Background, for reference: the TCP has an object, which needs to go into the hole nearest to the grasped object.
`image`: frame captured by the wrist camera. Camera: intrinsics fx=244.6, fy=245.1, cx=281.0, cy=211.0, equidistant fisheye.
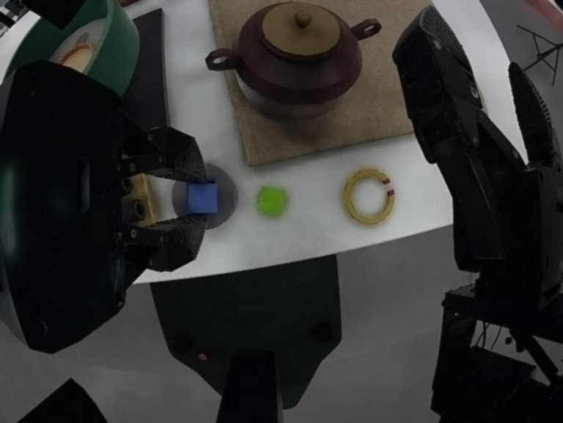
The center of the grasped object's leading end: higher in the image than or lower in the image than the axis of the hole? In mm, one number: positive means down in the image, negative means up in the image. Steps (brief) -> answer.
Leading end at [203, 198], hole at [202, 196]
Gap along the axis ≈ 6.8 mm
Pushed straight in, it lands at [205, 198]
Its miss has a component of 1.7 px down in the image
Scale that way ≈ 1.11 px/mm
Offset = 1.7 / 1.11 = 1.5 mm
Answer: 1.5
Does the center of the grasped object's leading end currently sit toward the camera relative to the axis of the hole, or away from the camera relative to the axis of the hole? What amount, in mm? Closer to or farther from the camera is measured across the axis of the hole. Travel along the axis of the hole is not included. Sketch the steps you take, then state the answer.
Leading end at [203, 198], hole at [202, 196]
Gap along the axis ≈ 6.8 mm
Pushed straight in, it lands at [205, 198]
Its miss has a component of 3.8 px toward the camera
Scale that way ≈ 1.05 px/mm
Offset = 3.8 / 1.05 = 3.6 mm
Answer: Toward, 3.6 mm
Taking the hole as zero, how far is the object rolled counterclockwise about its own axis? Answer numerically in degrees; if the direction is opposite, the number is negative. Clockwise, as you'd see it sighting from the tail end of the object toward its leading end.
-5
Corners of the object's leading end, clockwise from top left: [190, 185], [217, 184], [217, 211], [190, 212]
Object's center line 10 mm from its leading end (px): [202, 198]
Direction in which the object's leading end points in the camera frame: [-0.25, -0.05, 0.97]
